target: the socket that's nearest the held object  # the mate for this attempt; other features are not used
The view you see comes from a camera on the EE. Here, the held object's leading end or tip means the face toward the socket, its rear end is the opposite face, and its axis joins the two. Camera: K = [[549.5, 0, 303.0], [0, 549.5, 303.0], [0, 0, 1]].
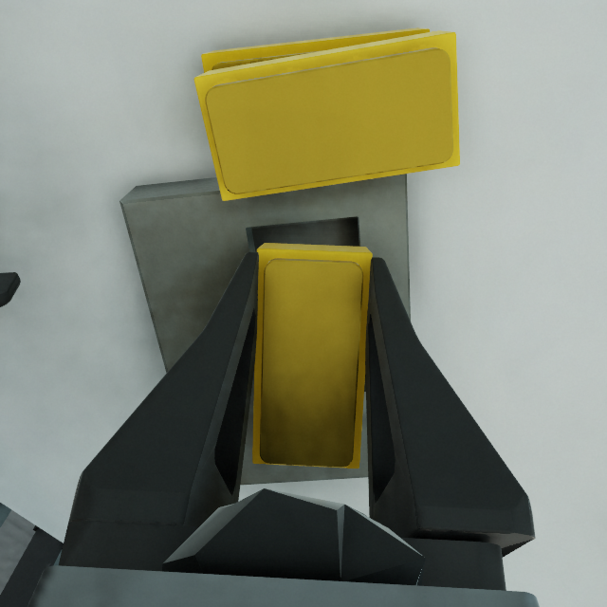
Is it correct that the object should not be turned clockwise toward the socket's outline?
Yes
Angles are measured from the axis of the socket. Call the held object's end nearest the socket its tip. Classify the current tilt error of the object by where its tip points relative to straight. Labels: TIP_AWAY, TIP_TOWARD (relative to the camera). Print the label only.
TIP_AWAY
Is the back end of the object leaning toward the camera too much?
Yes
